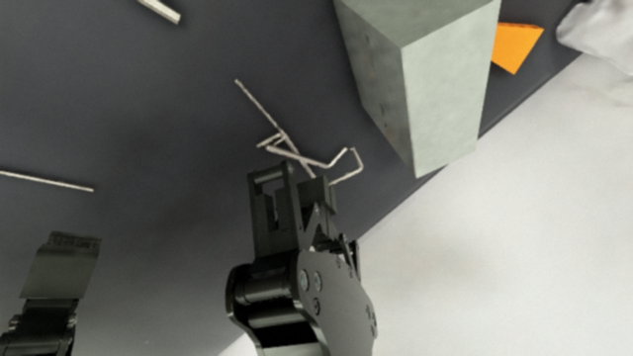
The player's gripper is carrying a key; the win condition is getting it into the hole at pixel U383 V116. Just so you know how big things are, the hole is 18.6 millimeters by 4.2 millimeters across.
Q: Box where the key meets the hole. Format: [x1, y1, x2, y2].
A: [260, 50, 480, 270]
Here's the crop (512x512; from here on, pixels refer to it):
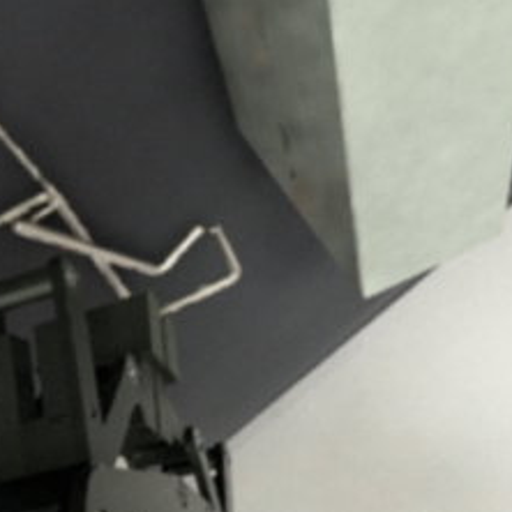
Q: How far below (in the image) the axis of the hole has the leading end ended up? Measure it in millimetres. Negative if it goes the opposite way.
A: 14.3
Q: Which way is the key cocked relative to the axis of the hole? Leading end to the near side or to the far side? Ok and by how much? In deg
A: 5° to the near side
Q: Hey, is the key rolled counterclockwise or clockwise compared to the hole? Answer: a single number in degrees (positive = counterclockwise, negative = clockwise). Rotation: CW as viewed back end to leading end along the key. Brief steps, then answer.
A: Across its leading end, its midline runs from [218, 223] to [243, 274]
Matched to the hole, that would run from [220, 227] to [241, 270]
So it's rolled about 9° counterclockwise
Final answer: 9
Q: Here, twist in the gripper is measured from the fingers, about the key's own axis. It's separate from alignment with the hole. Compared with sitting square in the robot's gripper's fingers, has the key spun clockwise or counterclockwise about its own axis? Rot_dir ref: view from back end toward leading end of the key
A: Counterclockwise
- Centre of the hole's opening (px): [288, 154]
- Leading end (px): [231, 250]
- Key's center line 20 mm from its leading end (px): [151, 288]
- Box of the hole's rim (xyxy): [278, 120, 297, 185]
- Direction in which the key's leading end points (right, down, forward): [0.88, -0.43, -0.18]
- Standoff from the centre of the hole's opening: 24.4 mm
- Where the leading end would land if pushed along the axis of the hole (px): [332, 201]
